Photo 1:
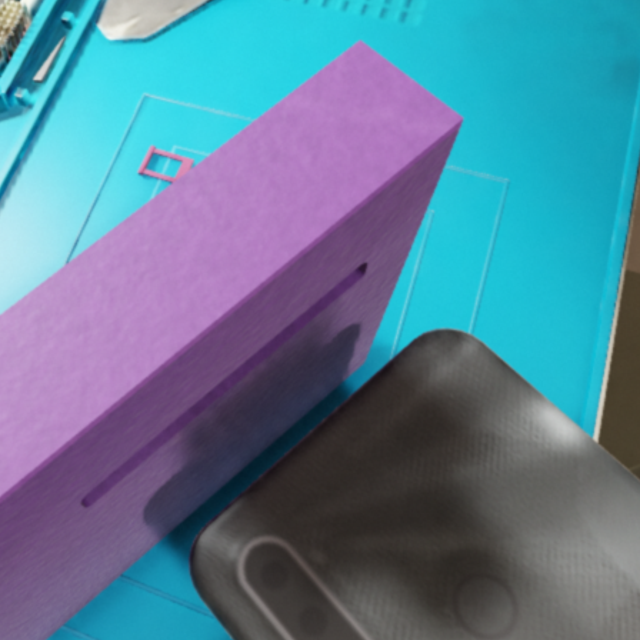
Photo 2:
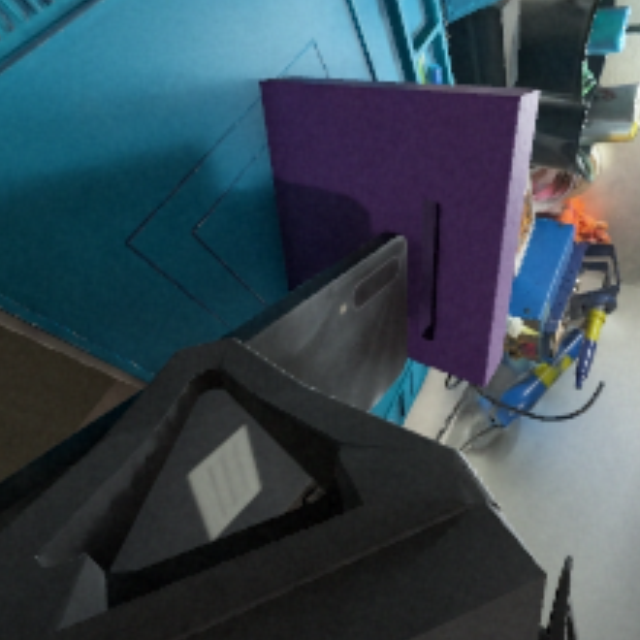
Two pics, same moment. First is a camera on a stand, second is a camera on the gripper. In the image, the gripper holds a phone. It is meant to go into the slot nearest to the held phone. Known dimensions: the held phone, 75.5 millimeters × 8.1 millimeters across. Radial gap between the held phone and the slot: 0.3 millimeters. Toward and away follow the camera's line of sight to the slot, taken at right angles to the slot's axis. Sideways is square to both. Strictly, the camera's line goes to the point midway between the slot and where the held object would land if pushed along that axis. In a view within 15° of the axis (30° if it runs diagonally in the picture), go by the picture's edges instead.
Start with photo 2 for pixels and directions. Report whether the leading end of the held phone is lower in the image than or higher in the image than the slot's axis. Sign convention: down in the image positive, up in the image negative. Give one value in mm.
0.1
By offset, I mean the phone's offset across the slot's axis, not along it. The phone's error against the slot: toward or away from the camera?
Away
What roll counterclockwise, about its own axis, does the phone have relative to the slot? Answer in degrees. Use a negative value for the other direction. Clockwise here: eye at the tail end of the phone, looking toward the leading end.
1
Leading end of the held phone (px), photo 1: (312, 430)
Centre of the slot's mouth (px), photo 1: (230, 381)
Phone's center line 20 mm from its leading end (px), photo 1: (386, 508)
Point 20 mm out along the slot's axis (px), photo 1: (299, 456)
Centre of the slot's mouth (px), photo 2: (429, 276)
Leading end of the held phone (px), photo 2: (402, 301)
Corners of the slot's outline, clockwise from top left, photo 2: (423, 198), (441, 201), (434, 342), (419, 337)
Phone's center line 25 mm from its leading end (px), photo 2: (371, 329)
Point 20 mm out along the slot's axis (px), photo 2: (408, 294)
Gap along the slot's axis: 17.4 mm
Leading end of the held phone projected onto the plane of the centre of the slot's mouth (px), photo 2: (419, 284)
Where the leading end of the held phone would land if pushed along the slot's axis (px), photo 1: (254, 368)
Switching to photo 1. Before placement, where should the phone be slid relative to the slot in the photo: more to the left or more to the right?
It should be slid more to the left.
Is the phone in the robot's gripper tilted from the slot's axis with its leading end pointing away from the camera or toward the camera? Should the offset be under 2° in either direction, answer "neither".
neither
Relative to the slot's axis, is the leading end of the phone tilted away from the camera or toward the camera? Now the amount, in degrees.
0°
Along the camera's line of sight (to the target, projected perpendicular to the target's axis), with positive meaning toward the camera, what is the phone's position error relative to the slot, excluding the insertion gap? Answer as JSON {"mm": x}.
{"mm": -6.0}
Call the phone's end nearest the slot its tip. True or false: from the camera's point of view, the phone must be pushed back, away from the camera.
False
